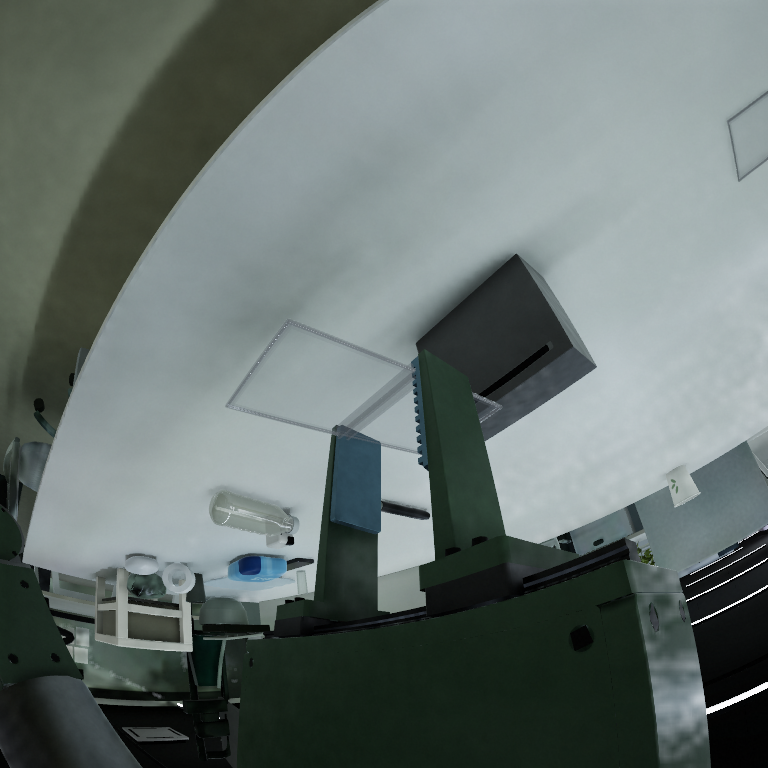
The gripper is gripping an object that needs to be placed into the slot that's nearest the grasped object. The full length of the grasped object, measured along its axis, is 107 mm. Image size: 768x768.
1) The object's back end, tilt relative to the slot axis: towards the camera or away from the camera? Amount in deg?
1.5 degrees towards
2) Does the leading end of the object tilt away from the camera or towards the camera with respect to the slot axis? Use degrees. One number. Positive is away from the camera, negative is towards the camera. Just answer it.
1.5
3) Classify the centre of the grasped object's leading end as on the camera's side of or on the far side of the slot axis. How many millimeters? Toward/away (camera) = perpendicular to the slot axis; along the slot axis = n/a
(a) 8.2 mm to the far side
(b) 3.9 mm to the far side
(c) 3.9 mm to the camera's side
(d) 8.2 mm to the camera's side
a
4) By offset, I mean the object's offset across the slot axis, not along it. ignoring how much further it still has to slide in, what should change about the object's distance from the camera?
make it closer
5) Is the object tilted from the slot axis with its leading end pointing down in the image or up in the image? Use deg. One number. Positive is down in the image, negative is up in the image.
-0.5
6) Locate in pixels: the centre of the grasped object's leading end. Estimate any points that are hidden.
[462, 433]
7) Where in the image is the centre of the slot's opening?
[505, 378]
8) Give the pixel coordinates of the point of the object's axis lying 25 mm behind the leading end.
[427, 423]
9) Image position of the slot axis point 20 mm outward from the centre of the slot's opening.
[480, 366]
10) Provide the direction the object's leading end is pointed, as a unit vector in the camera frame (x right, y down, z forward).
[0.76, 0.26, 0.60]
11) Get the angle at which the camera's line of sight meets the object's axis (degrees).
40.4
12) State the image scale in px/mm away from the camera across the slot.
1.6
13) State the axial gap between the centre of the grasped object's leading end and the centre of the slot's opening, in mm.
6.2
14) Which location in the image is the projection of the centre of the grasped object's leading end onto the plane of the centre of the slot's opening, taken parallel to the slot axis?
[470, 435]
